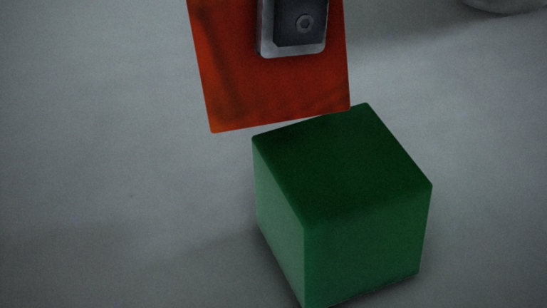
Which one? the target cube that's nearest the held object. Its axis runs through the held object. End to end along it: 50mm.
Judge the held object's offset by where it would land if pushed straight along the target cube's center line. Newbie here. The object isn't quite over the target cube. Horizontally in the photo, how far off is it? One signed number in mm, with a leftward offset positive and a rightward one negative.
+24.2 mm
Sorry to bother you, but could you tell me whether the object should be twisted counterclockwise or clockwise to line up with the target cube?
Counterclockwise
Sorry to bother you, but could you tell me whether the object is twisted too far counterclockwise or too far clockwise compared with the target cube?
Clockwise
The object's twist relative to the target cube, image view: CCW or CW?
CW
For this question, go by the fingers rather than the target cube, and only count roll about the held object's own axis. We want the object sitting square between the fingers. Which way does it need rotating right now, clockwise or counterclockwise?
It needs rotating counterclockwise, by 12.1°.
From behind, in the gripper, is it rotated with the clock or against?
with
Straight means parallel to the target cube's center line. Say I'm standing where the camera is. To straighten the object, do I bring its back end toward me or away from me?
Toward
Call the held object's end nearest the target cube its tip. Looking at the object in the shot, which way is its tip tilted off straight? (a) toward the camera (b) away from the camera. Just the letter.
a
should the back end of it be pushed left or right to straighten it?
right
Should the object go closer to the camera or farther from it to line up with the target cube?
Closer
